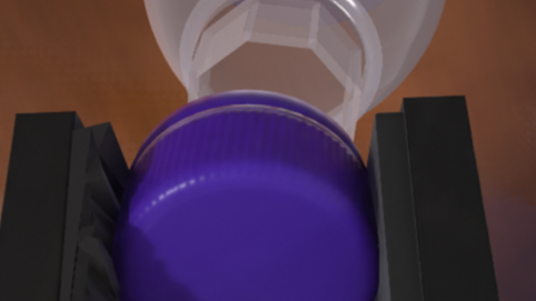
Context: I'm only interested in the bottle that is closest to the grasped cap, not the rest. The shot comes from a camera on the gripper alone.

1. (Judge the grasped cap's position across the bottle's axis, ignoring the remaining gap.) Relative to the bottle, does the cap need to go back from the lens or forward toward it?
Forward toward the lens, 4 mm.
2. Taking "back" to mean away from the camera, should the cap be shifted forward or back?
forward
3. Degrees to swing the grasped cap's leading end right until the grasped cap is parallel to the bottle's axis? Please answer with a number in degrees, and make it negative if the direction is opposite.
+5
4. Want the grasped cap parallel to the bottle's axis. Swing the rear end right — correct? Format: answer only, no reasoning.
no
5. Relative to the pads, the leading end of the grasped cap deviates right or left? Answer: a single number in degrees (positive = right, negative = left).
-1
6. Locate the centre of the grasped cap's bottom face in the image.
(248, 193)
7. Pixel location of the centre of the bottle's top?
(272, 112)
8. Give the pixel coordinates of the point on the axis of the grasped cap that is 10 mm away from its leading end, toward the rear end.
(247, 243)
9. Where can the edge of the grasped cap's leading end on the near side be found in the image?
(265, 89)
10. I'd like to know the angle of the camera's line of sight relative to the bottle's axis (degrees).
30
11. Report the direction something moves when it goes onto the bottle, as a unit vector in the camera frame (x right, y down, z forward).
[0.10, -0.49, 0.87]
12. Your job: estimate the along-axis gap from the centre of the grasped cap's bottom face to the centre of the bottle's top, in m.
0.014
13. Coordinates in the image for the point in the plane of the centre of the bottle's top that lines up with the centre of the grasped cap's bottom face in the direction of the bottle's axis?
(258, 135)
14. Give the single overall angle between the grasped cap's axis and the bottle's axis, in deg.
5
